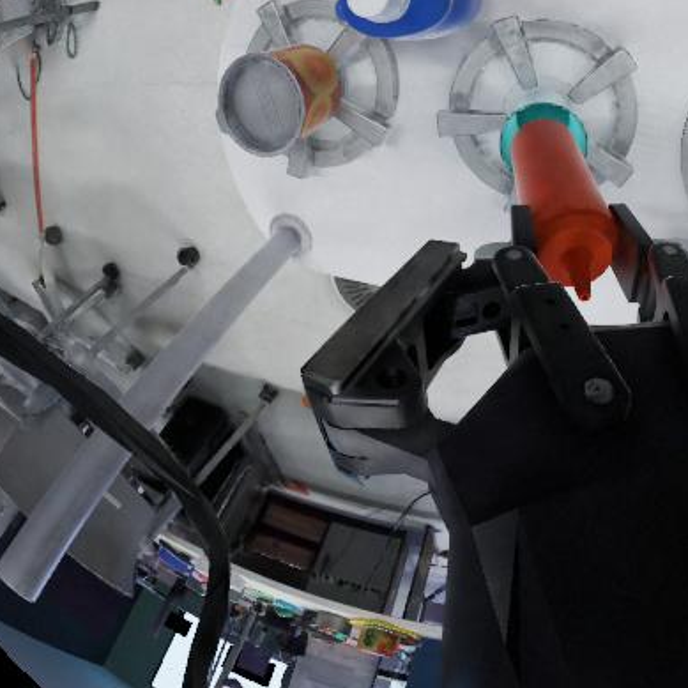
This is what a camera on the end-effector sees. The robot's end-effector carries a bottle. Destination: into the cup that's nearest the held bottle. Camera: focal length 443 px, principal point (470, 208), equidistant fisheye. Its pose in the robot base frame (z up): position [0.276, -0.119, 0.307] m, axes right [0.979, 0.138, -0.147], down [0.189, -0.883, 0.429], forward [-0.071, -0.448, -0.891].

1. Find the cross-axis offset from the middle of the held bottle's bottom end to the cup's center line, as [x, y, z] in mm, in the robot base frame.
[0.1, 0.4, 0.0]

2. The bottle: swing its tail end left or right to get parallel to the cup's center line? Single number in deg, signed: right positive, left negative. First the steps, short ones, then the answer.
Leading end at (543, 149)
50 mm back along its center line: (558, 198)
If it were straight, that would be at (544, 186)
The difference has a component of 15.0 px right
At about 2.36 px/mm, that's 15.0 / 2.36 = 6.4 mm
Its tail end leans asin(6.4 / 50) = 7° that way, so its leading end points left
=> -7

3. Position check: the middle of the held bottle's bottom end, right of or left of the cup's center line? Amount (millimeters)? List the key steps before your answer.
Leading end at (543, 149), cup at (543, 146)
Gap along the axis ≈ 4.7 mm
Pushed straight in, it lands at (543, 146)
Its miss has a component of 0.4 px left
Scale that way ≈ 1.87 px/mm
Offset = 0.4 / 1.87 = 0.2 mm
=> Left, 0.2 mm

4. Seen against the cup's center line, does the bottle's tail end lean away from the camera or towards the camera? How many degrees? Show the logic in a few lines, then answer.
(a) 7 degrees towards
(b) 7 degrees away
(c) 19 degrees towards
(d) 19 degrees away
Leading end at (543, 149)
50 mm back along its center line: (558, 198)
If it were straight, that would be at (544, 186)
The difference has a component of 13.0 px away from the camera
At about 2.18 px/mm, that's 13.0 / 2.18 = 6.0 mm
Its tail end leans asin(6.0 / 50) = 7° that way, so its leading end points towards the camera
=> b

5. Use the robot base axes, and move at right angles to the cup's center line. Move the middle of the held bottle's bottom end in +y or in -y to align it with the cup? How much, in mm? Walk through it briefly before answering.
Move right ≈ 0.2 mm, along [0.98, 0.22, 0.00]
Move away from the camera ≈ -0.3 mm, along [0.22, -0.98, 0.00]
y: 0.2 × 0.22 + -0.3 × -0.98 = 0.3 mm
=> +y, 0.3 mm

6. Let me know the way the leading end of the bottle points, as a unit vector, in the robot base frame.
[-0.15, 0.09, -0.98]

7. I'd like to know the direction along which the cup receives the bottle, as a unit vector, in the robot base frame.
[0.00, 0.00, -1.00]
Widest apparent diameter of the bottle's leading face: 66 px
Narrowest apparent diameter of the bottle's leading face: 59 px
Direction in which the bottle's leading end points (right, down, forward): [0.01, -0.53, 0.85]
